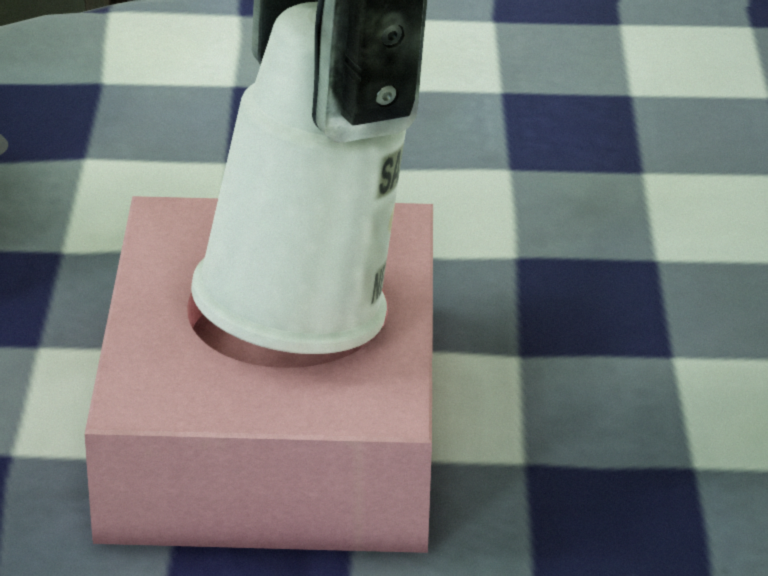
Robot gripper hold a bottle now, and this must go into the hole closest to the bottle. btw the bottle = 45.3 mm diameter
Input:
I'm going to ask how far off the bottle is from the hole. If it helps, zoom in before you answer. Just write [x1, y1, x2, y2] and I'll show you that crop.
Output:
[70, 60, 470, 460]
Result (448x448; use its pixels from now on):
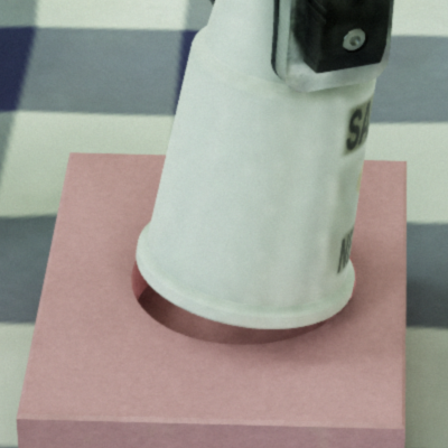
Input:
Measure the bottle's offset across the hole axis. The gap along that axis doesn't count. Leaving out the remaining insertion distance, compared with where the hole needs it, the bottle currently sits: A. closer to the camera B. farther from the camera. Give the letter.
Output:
A
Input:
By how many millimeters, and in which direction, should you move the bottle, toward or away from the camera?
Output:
7 mm away from the camera
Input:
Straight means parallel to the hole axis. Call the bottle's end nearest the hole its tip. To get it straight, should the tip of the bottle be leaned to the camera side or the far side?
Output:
Lean it 6° to the far side.
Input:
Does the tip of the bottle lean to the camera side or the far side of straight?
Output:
It leans to the camera side, by 6°.
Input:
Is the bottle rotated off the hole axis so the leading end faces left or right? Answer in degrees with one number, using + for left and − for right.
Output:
10
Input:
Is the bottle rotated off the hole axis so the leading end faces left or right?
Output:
Left
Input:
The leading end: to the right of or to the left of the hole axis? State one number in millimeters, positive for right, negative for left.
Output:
0
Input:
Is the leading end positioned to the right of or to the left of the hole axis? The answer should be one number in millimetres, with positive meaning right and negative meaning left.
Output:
0
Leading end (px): (244, 272)
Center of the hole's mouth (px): (243, 276)
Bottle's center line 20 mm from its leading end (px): (260, 188)
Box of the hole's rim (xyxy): [131, 212, 356, 344]
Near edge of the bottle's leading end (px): (246, 329)
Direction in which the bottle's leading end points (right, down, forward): [-0.18, 0.86, 0.48]
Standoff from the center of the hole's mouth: 6 mm
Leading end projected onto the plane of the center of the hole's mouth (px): (244, 296)
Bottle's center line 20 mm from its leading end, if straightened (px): (243, 192)
